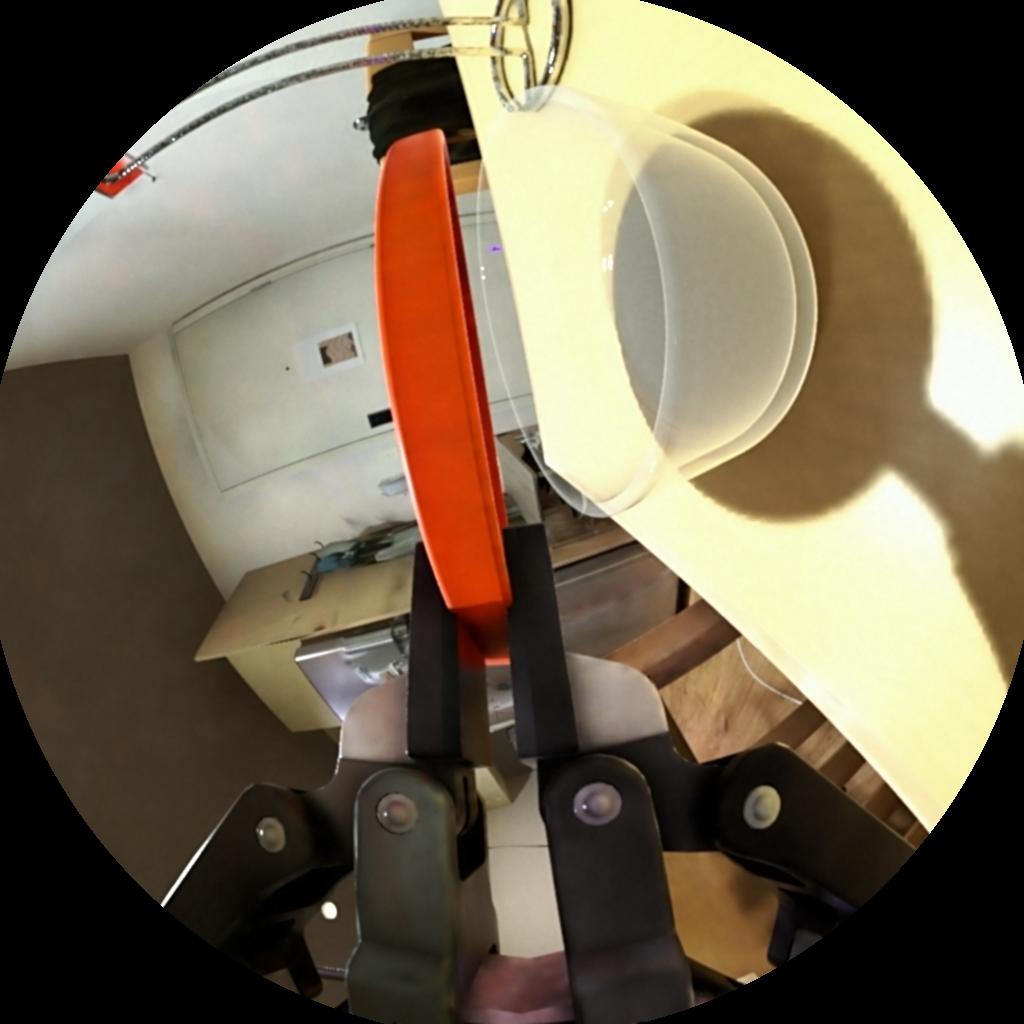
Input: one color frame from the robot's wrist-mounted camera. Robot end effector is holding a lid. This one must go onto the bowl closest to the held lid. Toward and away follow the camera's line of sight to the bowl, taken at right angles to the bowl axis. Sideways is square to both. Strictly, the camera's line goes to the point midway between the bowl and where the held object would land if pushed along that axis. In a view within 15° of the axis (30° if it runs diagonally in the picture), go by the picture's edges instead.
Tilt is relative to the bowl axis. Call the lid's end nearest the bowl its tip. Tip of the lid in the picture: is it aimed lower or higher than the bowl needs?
lower
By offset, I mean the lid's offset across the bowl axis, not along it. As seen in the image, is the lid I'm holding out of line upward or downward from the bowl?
downward
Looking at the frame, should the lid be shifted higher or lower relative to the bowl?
Higher
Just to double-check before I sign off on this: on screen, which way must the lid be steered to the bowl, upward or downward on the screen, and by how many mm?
Upward, 27 mm
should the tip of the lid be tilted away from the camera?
yes
